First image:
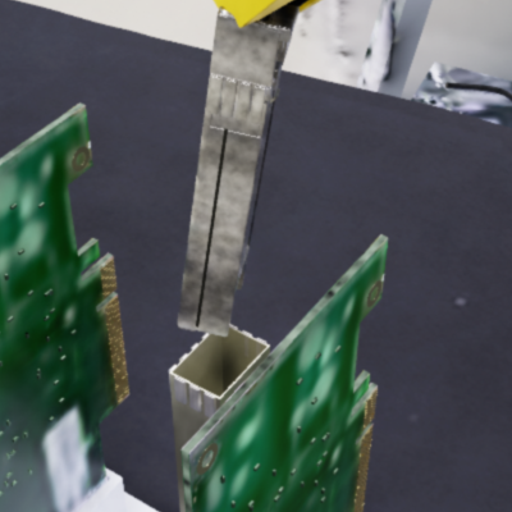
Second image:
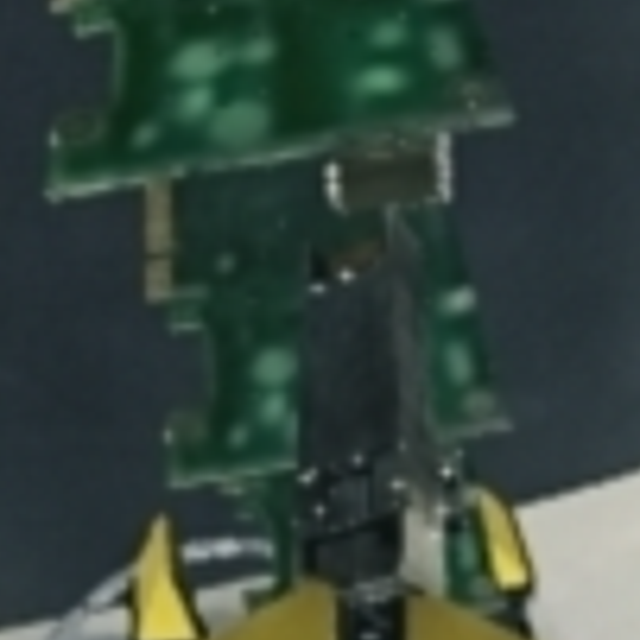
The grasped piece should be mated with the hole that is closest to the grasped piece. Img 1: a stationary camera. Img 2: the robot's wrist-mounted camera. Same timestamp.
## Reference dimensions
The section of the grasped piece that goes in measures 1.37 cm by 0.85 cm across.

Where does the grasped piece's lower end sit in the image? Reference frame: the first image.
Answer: [209, 309]
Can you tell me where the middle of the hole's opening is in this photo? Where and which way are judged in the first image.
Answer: [220, 359]
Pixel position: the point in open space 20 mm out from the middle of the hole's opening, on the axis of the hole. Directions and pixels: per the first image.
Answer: [217, 270]
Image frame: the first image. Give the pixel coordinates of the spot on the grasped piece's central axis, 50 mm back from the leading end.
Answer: [251, 42]
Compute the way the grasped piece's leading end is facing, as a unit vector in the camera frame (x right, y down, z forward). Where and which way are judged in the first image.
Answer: [-0.18, 0.73, 0.66]
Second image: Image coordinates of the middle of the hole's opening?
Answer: [388, 181]
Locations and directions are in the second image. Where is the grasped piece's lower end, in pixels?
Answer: [362, 240]
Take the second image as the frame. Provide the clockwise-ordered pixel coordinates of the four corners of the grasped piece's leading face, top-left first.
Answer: [302, 239], [391, 199], [421, 241], [334, 278]
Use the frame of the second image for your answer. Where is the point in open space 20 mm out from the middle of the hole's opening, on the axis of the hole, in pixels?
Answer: [413, 293]
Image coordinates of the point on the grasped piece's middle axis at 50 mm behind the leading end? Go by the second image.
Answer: [368, 561]
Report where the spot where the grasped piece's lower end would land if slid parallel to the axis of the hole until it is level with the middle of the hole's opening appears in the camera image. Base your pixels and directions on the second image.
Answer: [357, 215]
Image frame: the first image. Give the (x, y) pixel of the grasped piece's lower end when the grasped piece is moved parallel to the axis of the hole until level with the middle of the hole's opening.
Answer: [210, 329]
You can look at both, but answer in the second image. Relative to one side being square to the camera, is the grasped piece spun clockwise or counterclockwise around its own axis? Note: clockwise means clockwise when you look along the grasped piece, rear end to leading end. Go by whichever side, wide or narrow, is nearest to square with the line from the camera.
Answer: counterclockwise
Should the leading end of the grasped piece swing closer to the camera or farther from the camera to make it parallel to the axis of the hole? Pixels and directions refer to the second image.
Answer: closer
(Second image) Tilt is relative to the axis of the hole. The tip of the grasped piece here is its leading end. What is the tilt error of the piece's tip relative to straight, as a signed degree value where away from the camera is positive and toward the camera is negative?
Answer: +5°
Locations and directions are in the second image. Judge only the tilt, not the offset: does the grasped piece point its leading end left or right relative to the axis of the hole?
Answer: right
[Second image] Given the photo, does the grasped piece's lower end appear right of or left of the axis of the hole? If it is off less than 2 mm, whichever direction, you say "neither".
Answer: left
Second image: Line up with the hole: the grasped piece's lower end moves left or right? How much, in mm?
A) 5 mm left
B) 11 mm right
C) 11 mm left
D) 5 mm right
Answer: D
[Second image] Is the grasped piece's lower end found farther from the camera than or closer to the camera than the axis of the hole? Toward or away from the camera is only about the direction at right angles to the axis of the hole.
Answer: farther
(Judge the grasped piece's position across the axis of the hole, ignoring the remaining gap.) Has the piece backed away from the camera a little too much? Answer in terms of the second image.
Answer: Yes
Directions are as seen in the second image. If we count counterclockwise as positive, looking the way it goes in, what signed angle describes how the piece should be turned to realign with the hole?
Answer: -24°
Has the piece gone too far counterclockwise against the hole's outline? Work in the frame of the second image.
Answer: Yes
